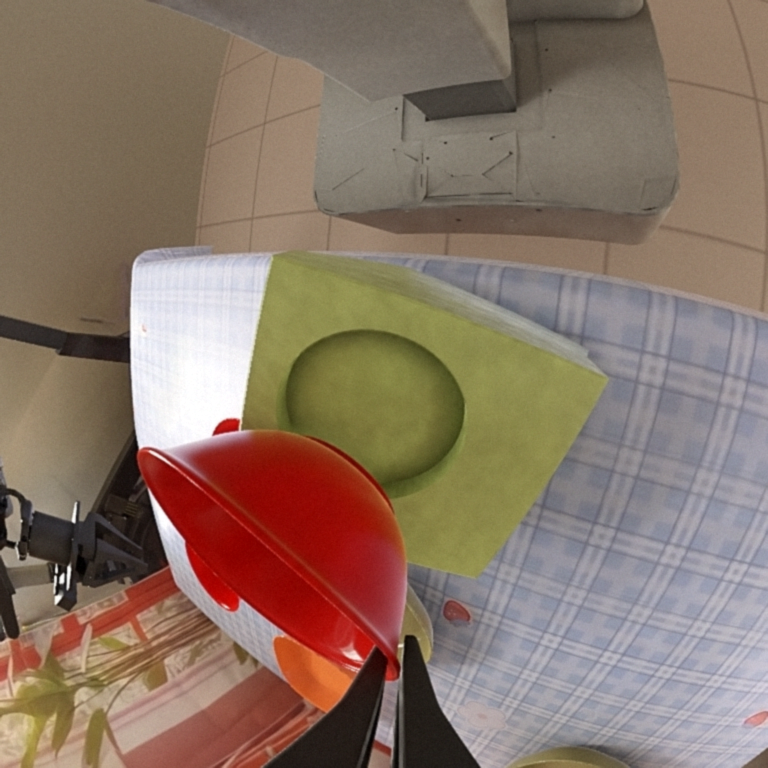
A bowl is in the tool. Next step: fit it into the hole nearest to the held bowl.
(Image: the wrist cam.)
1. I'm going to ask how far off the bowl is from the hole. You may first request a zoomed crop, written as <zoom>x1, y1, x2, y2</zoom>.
<zoom>150, 230, 610, 690</zoom>
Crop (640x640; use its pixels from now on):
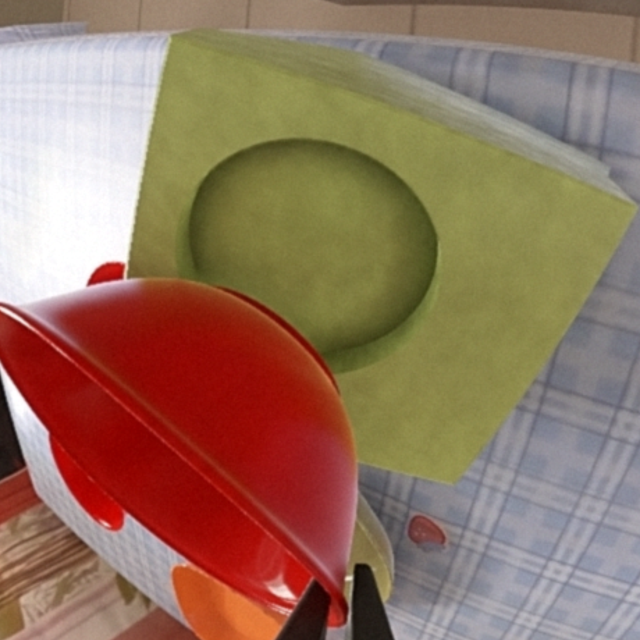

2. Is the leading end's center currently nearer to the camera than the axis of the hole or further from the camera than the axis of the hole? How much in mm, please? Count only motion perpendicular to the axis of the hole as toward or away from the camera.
Further, 20.7 mm

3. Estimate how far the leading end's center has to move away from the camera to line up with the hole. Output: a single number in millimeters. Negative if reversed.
-20.7

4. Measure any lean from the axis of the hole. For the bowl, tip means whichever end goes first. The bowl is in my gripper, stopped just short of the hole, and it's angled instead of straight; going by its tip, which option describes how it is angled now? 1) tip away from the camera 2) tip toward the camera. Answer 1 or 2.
2

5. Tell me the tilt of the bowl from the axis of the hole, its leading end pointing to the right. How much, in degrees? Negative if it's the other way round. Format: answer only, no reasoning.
19.8

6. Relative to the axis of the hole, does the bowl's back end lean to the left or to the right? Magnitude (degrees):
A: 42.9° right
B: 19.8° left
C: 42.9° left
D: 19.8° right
B
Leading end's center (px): (255, 364)
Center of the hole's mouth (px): (303, 270)
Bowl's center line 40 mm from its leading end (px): (161, 469)
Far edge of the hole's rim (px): (271, 367)
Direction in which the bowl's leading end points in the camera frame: [0.51, -0.50, 0.70]
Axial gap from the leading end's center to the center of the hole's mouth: 21.8 mm
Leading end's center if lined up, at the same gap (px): (291, 312)
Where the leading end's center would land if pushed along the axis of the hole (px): (271, 320)
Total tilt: 26.7°
